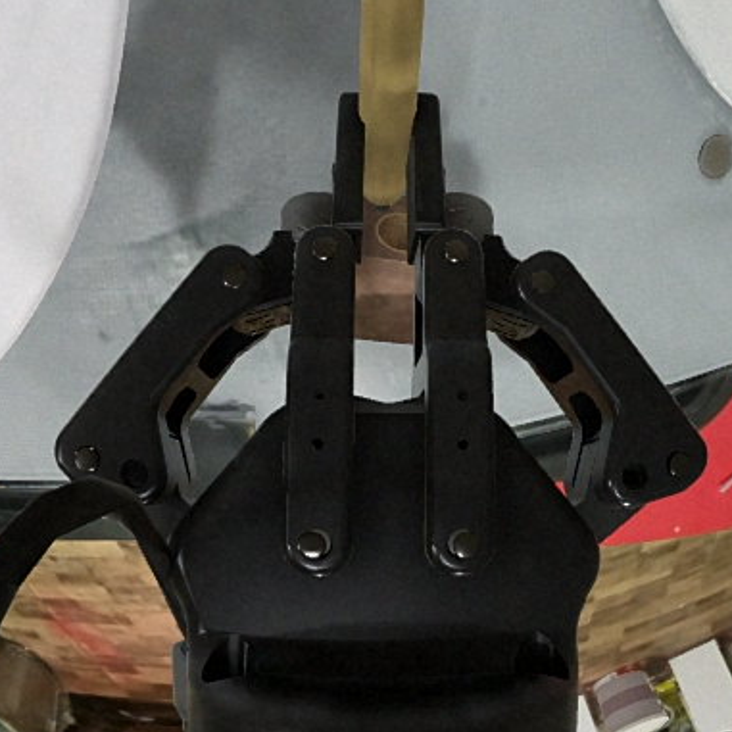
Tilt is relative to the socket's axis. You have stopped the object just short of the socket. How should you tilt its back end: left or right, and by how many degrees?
Right, 3°
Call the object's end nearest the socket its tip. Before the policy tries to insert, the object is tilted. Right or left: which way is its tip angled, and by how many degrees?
Right, 3 degrees
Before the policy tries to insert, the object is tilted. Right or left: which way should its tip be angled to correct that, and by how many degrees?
Left, 3 degrees
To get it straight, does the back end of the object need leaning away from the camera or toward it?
Away from the camera
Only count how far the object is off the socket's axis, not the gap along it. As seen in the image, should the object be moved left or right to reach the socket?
Right
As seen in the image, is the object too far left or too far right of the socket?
Too far left
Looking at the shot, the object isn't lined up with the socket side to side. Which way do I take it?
Right
